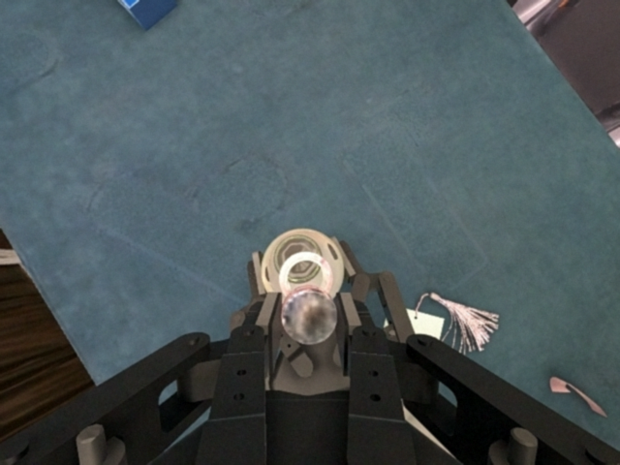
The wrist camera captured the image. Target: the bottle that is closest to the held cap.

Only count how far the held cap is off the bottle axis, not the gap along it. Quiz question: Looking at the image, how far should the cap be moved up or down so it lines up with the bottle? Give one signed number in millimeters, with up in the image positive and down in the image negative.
+15.7 mm

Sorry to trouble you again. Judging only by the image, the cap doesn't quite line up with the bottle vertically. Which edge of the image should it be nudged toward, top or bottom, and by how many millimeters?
Top, 15.7 mm

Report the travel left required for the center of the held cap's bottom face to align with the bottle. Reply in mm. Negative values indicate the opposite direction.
1.2

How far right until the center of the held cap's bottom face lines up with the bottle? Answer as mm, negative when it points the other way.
-1.2

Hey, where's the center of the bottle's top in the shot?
[306, 280]

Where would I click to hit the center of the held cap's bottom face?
[308, 312]

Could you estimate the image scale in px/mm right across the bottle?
1.8

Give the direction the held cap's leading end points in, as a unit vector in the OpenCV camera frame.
[0.01, 0.00, 1.00]

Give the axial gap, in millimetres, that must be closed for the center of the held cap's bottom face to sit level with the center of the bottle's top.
Can't tell exactly from nearly end-on: probably 2 to 20 mm. A look from the side would settle it.

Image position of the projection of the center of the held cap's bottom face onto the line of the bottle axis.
[306, 281]

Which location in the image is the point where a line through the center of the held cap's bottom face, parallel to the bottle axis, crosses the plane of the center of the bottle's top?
[308, 308]

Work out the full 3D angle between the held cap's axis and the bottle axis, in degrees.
4
